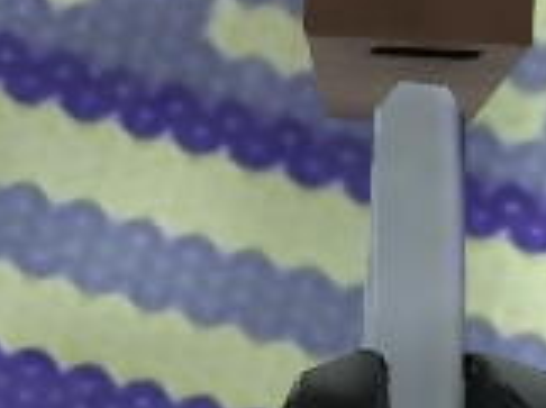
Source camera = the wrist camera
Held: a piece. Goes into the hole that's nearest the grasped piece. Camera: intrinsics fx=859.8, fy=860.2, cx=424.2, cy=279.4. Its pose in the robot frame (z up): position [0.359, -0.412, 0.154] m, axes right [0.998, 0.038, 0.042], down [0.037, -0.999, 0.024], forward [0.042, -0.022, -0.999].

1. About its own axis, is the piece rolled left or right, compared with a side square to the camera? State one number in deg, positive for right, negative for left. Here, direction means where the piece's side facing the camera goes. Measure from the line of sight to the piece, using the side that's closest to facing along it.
15
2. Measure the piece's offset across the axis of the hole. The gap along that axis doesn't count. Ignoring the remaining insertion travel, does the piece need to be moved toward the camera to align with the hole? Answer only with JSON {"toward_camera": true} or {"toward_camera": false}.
{"toward_camera": true}
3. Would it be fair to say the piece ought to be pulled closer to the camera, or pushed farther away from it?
pulled
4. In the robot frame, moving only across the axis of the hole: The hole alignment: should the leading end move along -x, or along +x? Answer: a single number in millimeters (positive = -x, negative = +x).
0
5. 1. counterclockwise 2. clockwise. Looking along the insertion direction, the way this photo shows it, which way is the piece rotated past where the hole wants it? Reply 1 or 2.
2
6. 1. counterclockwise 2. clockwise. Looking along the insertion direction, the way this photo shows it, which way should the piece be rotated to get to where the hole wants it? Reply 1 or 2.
1
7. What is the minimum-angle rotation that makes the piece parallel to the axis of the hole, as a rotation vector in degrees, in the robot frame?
[7, 0, 0]
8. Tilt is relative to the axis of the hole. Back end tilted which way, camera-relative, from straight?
Toward the camera.
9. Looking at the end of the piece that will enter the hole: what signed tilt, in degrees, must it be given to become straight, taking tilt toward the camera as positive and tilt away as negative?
7°
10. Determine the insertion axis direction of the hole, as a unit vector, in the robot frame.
[-0.01, 1.00, 0.00]
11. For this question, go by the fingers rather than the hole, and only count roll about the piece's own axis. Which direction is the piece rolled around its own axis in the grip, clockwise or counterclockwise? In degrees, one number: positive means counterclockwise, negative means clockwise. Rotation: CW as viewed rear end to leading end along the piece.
-11
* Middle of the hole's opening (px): (426, 53)
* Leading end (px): (421, 85)
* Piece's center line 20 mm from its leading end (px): (417, 249)
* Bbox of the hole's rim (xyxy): [368, 46, 485, 59]
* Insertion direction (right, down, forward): [0.03, -1.00, -0.02]
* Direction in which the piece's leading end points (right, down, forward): [0.03, -1.00, 0.09]
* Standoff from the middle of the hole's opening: 3 mm
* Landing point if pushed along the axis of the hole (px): (422, 59)
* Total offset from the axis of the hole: 3 mm
